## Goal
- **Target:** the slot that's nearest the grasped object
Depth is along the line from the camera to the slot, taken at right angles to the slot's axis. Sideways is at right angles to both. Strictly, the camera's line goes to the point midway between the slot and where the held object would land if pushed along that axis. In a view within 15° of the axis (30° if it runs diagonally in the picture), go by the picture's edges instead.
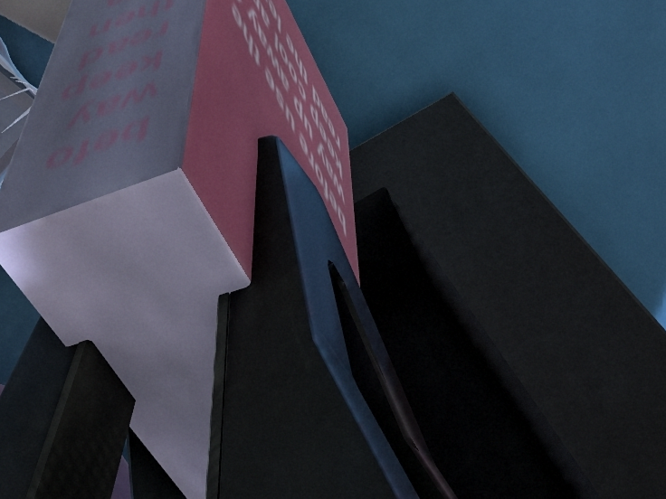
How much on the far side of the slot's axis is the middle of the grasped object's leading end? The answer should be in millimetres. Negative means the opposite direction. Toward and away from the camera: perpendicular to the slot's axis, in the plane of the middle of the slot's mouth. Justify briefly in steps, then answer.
Leading end at (295, 294), slot at (414, 360)
Gap along the axis ≈ 26.6 mm
Pushed straight in, it lands at (359, 397)
Its miss has a component of 2.5 px towards the camera
Scale that way ≈ 5.26 px/mm
Offset = 2.5 / 5.26 = 0.5 mm
Final answer: -0.5
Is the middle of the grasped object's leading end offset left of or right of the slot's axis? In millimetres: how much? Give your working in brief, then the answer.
Leading end at (295, 294), slot at (414, 360)
Gap along the axis ≈ 26.6 mm
Pushed straight in, it lands at (359, 397)
Its miss has a component of 65.7 px left
Scale that way ≈ 6.52 px/mm
Offset = 65.7 / 6.52 = 10.1 mm
Final answer: left, 10.1 mm
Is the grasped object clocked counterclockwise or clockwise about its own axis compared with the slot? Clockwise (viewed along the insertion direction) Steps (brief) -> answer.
Across its leading end, its midline runs from (231, 315) to (360, 273)
Matched to the slot, that would run from (233, 329) to (356, 260)
So it's rolled about 17° clockwise
Final answer: clockwise
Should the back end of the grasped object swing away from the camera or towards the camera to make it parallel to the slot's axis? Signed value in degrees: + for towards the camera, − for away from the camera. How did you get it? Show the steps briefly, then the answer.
If it were straight, the grasped object would be seen about 44° from end-on
It's seen about 51° from end-on
Its back end leans 51 - 44 = 7° away from the camera, so its leading end points towards the camera
Final answer: 7
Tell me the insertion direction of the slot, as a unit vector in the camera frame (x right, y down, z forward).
[0.33, 0.68, 0.65]
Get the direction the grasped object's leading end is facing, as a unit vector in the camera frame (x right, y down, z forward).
[0.37, 0.75, 0.55]
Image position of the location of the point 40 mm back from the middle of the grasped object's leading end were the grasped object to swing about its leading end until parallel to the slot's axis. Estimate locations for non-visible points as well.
(162, 83)
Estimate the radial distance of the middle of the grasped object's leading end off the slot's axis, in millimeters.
10.1 mm
